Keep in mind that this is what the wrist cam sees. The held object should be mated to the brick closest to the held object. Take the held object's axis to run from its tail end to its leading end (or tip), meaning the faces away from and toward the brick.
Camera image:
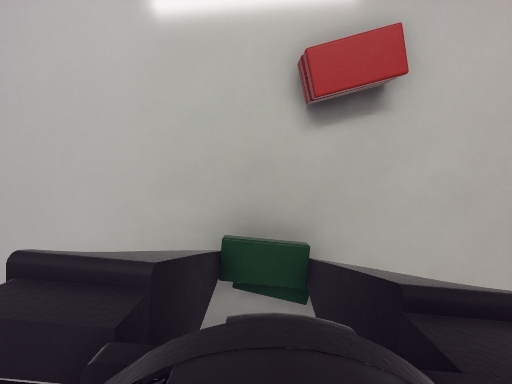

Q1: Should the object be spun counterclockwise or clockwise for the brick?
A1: Clockwise
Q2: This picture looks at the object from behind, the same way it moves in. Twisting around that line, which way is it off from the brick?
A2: Counterclockwise.
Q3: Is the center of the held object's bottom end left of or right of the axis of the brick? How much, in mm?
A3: Left, 5 mm
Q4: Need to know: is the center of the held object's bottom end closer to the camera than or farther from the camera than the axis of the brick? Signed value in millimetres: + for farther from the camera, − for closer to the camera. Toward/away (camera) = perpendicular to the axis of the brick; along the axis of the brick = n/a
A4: -16
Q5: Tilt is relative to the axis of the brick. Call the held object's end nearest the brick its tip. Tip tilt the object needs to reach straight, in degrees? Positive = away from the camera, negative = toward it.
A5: -6.4°
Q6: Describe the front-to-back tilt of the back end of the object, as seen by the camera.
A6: Leaning toward the camera
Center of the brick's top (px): (274, 280)
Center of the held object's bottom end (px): (263, 259)
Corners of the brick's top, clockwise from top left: (240, 252), (317, 271), (306, 306), (231, 288)
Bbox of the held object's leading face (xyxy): [220, 234, 308, 283]
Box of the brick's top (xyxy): [231, 252, 317, 306]
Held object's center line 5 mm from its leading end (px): (264, 262)
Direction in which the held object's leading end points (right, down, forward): [0.02, -0.07, 1.00]
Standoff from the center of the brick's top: 7 mm
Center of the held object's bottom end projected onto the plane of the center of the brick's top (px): (263, 253)
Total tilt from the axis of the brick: 6.5°
